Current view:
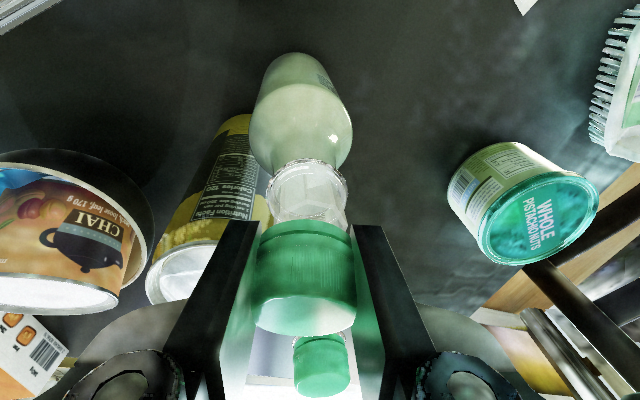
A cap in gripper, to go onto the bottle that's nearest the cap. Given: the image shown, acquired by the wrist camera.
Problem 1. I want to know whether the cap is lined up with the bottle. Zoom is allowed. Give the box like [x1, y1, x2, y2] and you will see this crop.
[220, 180, 420, 380]
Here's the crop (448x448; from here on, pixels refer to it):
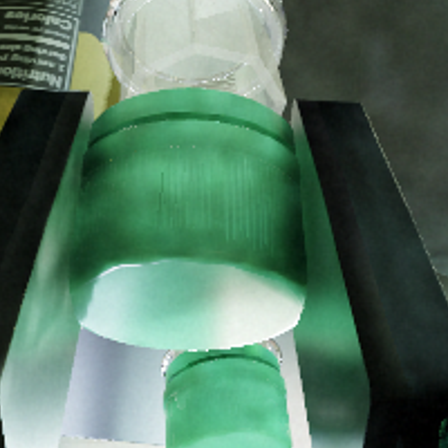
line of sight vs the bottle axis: 40°
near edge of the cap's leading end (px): [182, 85]
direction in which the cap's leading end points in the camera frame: [0.00, -0.73, 0.68]
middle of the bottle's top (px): [203, 112]

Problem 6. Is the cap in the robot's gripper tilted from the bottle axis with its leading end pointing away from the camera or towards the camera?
towards

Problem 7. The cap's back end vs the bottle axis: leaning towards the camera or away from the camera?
away

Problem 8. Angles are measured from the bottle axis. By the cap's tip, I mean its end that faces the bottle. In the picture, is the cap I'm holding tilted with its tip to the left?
No

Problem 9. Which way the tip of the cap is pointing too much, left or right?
It points too much to the right.
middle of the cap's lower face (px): [192, 154]
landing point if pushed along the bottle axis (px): [189, 115]

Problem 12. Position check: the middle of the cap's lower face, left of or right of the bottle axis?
left
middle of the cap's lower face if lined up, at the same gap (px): [206, 150]
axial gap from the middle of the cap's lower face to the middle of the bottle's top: 6.9 mm
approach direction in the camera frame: [-0.09, -0.56, 0.82]
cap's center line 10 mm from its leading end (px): [189, 233]
